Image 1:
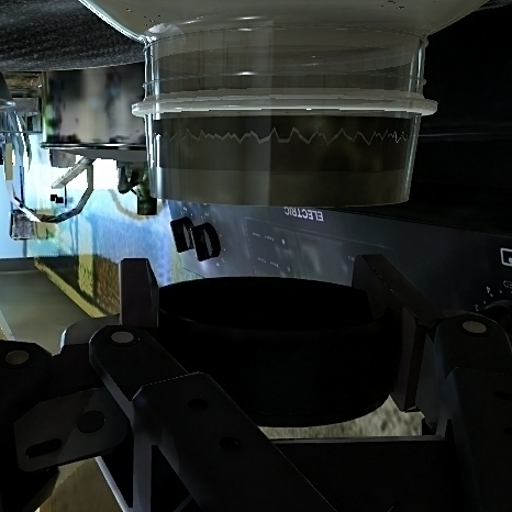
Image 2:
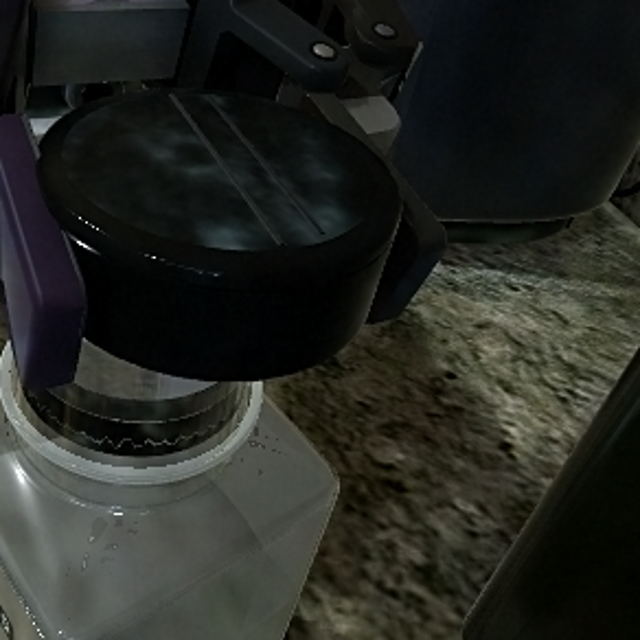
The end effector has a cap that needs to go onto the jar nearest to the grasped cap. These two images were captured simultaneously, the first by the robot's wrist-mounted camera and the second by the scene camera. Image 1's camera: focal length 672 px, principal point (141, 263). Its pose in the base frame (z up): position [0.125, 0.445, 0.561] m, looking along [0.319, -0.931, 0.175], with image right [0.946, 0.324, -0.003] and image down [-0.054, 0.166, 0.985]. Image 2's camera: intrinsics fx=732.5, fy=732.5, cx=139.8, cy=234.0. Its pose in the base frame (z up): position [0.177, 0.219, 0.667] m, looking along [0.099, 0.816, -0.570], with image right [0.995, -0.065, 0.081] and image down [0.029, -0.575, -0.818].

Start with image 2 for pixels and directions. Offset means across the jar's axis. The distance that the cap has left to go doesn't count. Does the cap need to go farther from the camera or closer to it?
Farther from the camera, by 13.6 mm.
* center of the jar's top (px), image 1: (274, 195)
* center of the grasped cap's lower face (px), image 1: (266, 299)
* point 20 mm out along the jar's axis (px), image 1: (271, 296)
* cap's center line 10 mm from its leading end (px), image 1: (264, 341)
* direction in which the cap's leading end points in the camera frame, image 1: [0.00, -0.98, -0.17]
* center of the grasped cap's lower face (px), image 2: (201, 262)
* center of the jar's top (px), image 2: (137, 313)
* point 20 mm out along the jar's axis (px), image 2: (146, 231)
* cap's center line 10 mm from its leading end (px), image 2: (209, 211)
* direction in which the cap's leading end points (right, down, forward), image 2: [-0.08, 0.82, 0.57]
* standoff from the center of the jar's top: 24.5 mm
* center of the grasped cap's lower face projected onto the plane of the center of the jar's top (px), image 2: (184, 368)
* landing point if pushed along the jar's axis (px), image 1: (270, 190)
